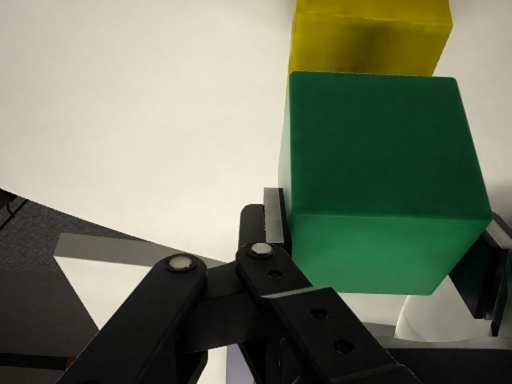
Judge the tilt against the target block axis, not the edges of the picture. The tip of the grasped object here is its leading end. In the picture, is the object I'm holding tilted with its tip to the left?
Yes
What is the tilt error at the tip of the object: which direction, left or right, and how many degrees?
Left, 4°
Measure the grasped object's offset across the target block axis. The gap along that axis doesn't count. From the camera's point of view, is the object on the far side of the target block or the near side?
The far side
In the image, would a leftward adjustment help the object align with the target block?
No
